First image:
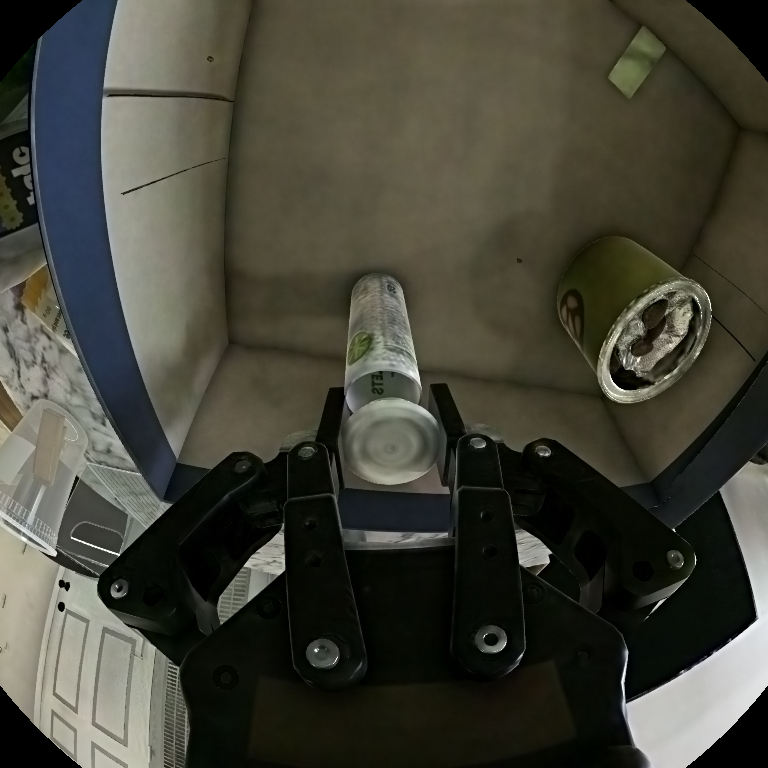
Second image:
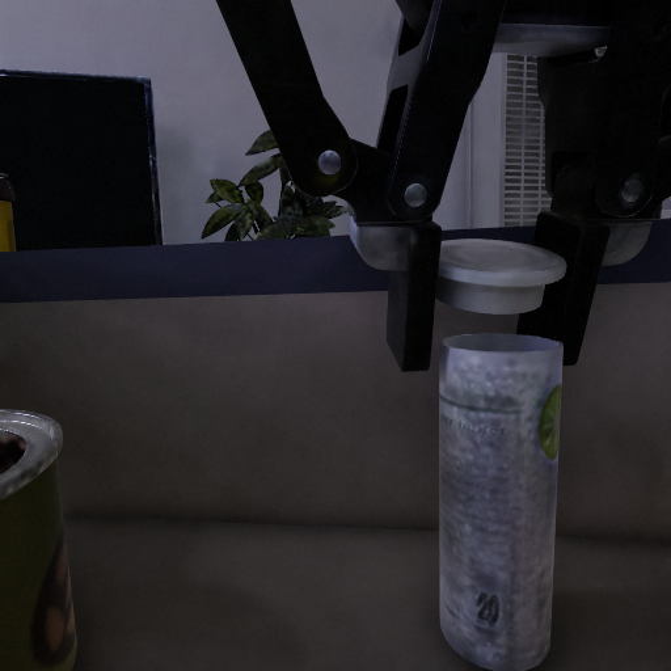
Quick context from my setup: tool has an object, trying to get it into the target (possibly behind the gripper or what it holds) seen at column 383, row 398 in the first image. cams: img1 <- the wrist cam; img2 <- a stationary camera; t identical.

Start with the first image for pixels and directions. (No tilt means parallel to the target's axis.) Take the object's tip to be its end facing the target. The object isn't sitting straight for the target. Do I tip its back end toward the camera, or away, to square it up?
Away
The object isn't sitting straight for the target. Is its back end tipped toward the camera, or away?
Toward
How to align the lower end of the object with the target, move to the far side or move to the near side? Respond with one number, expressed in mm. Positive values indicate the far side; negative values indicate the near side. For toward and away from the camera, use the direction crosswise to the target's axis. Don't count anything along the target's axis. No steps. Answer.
-4.4
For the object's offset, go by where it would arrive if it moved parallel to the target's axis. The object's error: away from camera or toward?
Away from the camera.
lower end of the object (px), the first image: x=390, y=430
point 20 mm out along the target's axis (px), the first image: x=385, y=441
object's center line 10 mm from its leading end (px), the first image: x=391, y=447
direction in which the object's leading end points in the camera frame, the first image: [-0.03, -0.46, 0.89]
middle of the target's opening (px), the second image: x=498, y=342
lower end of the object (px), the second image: x=485, y=294
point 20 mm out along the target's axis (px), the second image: x=500, y=262
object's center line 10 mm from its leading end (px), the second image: x=490, y=257
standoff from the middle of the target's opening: 11.8 mm
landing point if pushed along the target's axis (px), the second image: x=484, y=339
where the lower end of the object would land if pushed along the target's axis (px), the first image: x=388, y=406
